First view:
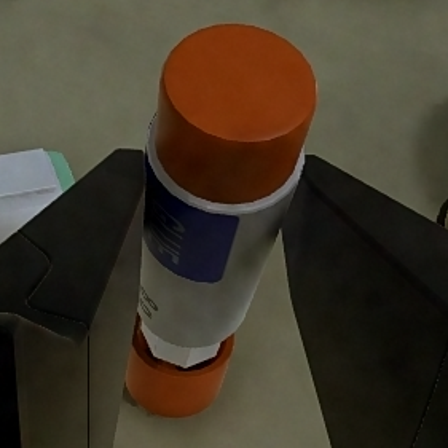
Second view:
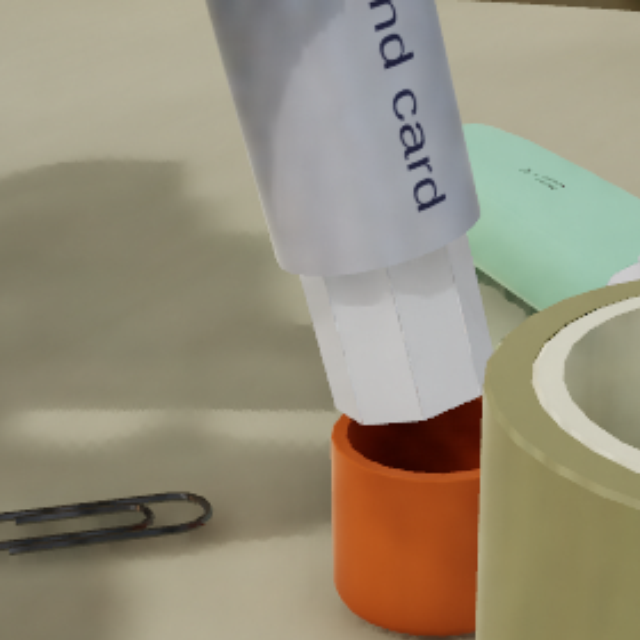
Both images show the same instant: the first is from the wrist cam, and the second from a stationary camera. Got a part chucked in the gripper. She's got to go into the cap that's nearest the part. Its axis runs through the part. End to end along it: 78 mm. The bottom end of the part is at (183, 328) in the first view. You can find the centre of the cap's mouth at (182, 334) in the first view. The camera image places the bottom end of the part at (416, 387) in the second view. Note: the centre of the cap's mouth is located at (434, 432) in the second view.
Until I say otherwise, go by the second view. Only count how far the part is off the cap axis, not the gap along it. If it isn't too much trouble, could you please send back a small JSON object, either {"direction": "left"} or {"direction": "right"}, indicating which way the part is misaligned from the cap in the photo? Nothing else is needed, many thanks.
{"direction": "left"}
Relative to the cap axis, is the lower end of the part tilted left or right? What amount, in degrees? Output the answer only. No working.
right, 13 degrees
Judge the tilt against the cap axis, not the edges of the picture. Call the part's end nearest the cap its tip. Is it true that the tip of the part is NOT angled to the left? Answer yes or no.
yes
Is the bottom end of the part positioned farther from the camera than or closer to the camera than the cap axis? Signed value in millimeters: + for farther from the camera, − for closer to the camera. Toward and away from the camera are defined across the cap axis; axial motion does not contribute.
0.2
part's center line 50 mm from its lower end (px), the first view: (213, 202)
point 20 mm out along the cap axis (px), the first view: (195, 275)
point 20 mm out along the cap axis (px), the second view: (437, 249)
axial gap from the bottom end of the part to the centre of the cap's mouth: 5.0 mm
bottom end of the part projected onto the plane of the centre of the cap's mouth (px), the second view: (415, 431)
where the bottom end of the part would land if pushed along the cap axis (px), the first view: (181, 341)
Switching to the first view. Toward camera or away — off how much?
2.0 mm toward the camera.
